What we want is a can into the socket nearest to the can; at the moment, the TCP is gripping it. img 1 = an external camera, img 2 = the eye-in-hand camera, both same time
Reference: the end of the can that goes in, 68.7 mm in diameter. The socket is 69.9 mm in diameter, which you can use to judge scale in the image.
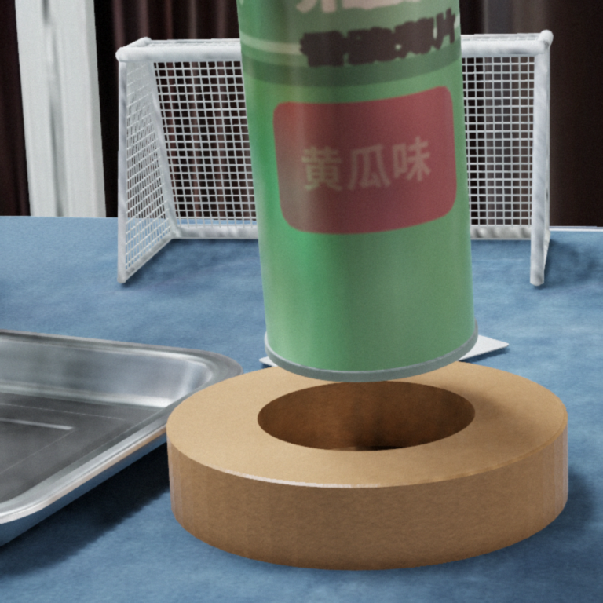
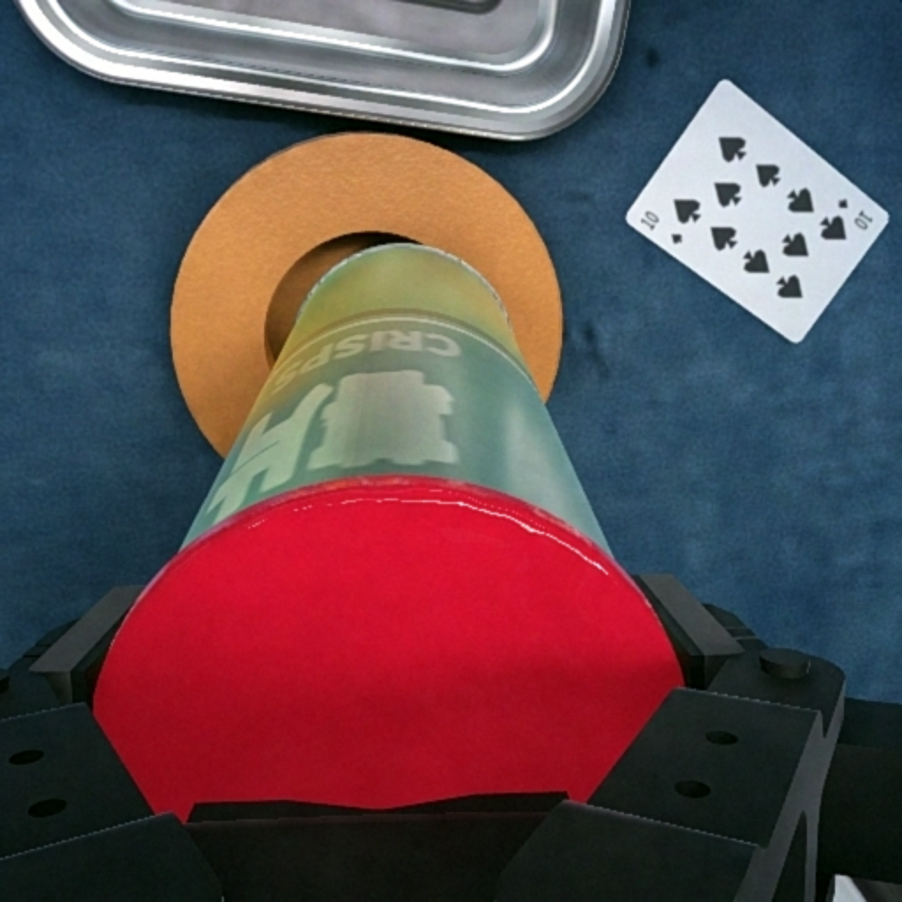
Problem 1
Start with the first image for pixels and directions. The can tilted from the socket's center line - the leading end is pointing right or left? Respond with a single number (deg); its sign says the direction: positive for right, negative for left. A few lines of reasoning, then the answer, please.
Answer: Leading end at (371, 339)
50 mm back along its center line: (361, 192)
If it were straight, that would be at (366, 187)
The difference has a component of 5.7 px left
At about 3.19 px/mm, that's 5.7 / 3.19 = 1.8 mm
Its back end leans asin(1.8 / 50) = 2° that way, so its leading end points right
So: 2
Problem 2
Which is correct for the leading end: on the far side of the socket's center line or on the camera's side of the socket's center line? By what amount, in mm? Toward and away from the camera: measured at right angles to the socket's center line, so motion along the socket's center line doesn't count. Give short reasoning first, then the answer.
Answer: The first image: leading end at (371, 339), socket at (365, 414)
The second image: leading end at (403, 356), socket at (372, 339)
Let g be the gap along the axis, d the offset away from the first image's camera, and s the offset to the right in the first image
s ≈ 2.5 mm
In the first image it looks 23.8 mm out along the axis: 0.95 g + 0.32 d = 23.8
In the second image it looks 7.6 mm across the axis (right is positive): 1.0 d + 0.02 s = 7.6
Solving: g = 22.5 mm, d = 7.6 mm
So: 7.6 mm to the far side
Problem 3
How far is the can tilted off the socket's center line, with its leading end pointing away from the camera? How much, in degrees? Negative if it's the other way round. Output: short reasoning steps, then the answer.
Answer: If it were straight, the can would be seen about 73° from end-on
It's seen about 68° from end-on
Its back end leans 73 - 68 = 5° towards the camera, so its leading end points away from the camera
So: 5
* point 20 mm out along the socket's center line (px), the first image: (364, 354)
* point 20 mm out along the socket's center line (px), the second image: (376, 354)
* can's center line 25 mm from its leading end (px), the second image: (402, 377)
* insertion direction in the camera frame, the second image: [-0.14, -0.34, 0.93]
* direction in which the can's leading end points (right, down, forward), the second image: [-0.04, -0.33, 0.94]
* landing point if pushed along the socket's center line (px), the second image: (396, 339)
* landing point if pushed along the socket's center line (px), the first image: (373, 406)
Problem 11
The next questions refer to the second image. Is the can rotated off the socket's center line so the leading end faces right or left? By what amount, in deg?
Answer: 6° right
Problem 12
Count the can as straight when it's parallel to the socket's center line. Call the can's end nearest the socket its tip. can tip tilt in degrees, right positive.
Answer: 6
